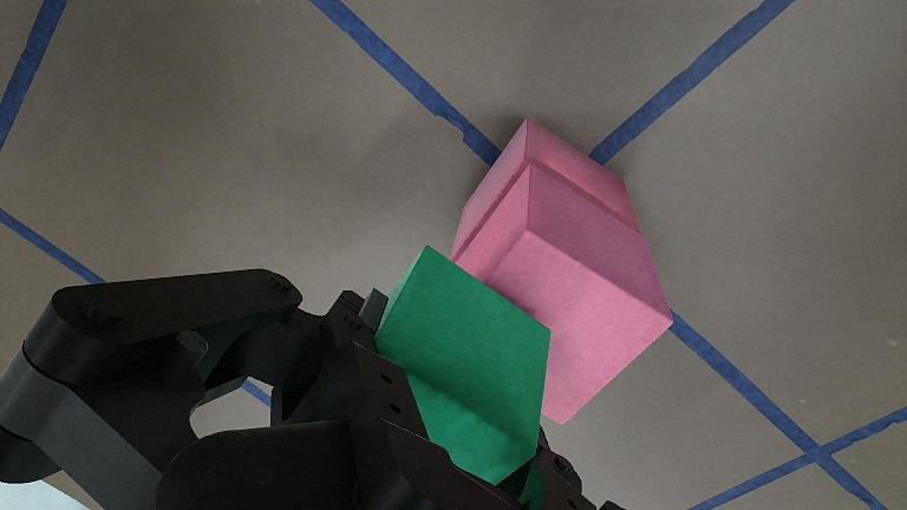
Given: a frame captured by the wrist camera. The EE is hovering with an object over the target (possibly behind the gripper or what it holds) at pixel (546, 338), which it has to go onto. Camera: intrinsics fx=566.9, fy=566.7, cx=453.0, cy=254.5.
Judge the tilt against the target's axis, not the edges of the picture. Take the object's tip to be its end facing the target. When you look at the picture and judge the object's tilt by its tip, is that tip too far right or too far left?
The tip is too far right.
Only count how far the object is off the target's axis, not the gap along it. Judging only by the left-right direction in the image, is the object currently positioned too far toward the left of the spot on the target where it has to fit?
Yes
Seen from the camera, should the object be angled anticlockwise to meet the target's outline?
Yes
